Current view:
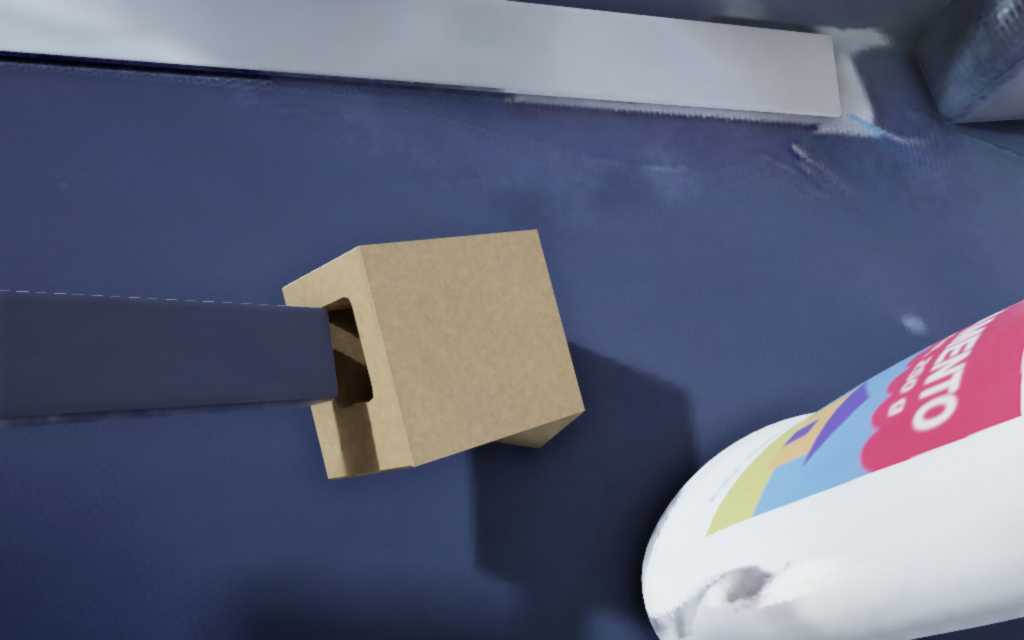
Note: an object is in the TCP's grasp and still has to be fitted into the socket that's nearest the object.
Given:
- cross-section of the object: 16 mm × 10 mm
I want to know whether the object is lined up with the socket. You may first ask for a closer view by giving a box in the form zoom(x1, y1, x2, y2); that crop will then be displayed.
zoom(0, 10, 630, 640)
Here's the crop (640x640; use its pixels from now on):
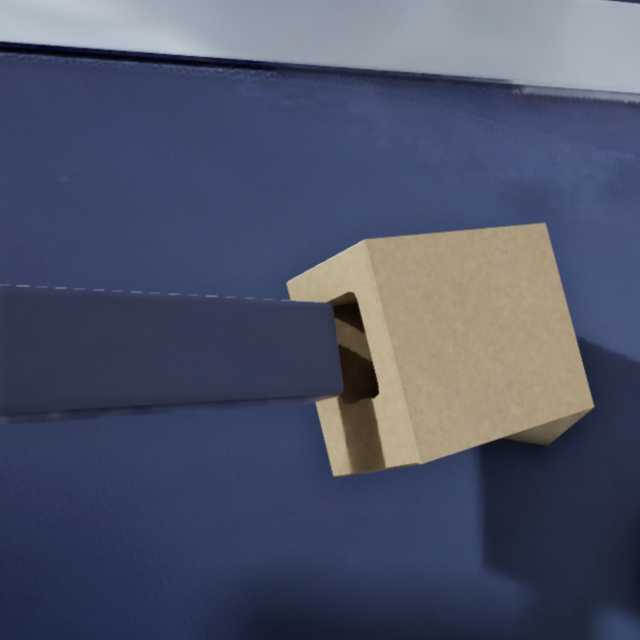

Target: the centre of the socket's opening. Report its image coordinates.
(348, 349)

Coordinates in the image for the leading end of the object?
(321, 353)

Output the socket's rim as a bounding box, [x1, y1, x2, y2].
[318, 288, 381, 406]

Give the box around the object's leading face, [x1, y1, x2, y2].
[296, 299, 347, 404]

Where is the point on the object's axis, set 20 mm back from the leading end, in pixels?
(215, 353)

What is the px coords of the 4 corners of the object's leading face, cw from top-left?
(296, 313), (334, 299), (347, 395), (307, 404)

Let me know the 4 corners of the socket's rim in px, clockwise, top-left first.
(318, 305), (354, 288), (381, 396), (343, 406)

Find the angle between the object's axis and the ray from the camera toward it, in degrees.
49.9°

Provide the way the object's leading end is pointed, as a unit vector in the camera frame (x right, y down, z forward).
[0.59, 0.03, 0.80]

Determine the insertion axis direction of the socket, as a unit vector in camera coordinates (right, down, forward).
[0.71, -0.14, 0.69]

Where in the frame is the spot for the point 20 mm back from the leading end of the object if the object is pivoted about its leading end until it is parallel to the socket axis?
(205, 375)

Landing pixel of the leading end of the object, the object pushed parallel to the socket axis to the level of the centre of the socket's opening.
(347, 347)

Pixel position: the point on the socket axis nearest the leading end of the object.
(322, 354)

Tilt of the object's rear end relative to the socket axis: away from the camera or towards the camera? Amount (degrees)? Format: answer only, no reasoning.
towards, 10.7°

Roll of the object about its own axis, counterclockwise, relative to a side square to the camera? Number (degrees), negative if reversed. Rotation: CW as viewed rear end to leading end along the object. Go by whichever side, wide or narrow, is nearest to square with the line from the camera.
10.9

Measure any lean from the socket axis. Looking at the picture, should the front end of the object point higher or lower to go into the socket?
higher

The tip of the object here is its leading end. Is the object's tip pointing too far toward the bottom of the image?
Yes
